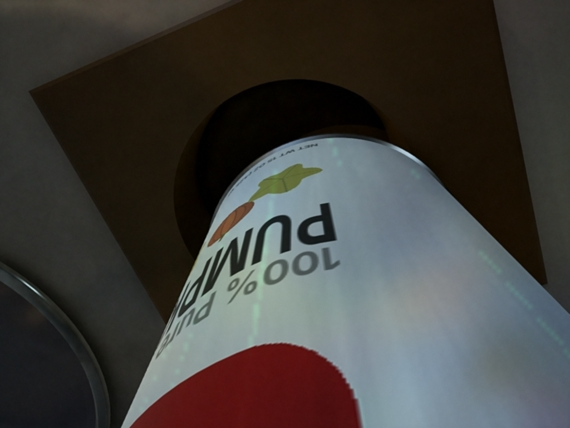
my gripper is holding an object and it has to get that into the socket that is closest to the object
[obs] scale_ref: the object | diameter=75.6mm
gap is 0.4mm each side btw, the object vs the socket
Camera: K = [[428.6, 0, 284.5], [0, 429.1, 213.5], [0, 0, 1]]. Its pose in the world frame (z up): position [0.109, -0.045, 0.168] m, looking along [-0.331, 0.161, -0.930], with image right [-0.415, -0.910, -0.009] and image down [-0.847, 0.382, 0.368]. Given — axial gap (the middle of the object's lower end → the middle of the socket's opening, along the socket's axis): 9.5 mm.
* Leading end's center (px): (332, 256)
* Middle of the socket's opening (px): (295, 206)
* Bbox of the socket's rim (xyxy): [173, 80, 418, 309]
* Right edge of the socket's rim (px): (419, 190)
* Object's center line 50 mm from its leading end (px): (353, 377)
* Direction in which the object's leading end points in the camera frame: [0.02, -0.38, 0.92]
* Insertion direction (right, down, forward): [0.01, -0.37, 0.93]
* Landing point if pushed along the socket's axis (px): (329, 243)

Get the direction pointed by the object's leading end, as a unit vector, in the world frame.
[0.01, -0.02, -1.00]

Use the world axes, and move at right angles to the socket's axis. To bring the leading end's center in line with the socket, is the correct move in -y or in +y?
+y

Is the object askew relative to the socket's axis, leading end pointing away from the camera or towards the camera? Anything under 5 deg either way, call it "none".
none

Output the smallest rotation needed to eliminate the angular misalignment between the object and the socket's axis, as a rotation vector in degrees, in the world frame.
[1, 0, 0]

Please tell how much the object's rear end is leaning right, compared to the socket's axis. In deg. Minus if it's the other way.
-1

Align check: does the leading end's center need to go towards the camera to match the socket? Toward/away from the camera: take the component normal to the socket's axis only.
Yes

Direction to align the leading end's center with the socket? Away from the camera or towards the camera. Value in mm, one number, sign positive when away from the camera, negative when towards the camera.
-14

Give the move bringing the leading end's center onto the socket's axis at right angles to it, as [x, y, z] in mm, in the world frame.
[16.0, 4.9, 0.0]
